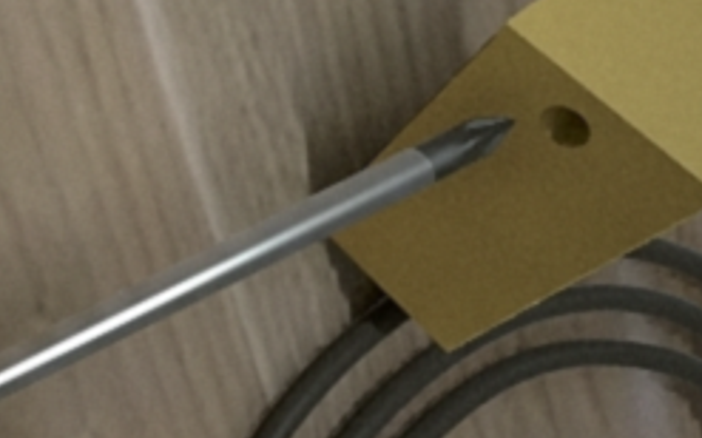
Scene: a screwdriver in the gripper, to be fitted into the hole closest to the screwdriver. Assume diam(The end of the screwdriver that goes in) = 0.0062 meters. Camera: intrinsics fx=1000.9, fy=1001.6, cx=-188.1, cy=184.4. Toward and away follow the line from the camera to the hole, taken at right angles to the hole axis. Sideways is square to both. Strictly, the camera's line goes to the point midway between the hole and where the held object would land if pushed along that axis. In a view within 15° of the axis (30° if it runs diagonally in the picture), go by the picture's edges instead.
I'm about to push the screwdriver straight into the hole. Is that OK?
Not yet. Tilt the screwdriver's tail end 9.6° toward the bottom of the picture and 9.1° toward the viewer, pivoting on its leading end. Shift the screwdriver 4.9 mm toward the bottom of the picture. Then push it straight in.
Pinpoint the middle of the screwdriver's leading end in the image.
(511, 120)
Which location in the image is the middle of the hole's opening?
(564, 126)
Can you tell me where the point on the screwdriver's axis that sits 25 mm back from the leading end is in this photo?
(359, 197)
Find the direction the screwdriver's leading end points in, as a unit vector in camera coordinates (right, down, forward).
[0.89, -0.45, 0.00]
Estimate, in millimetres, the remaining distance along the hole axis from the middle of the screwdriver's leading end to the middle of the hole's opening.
5.1 mm
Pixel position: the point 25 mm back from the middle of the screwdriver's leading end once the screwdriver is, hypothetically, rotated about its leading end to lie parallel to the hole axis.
(391, 210)
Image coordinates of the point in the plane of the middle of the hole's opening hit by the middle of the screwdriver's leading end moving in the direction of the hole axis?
(535, 103)
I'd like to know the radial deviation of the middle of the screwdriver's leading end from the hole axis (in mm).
4.9
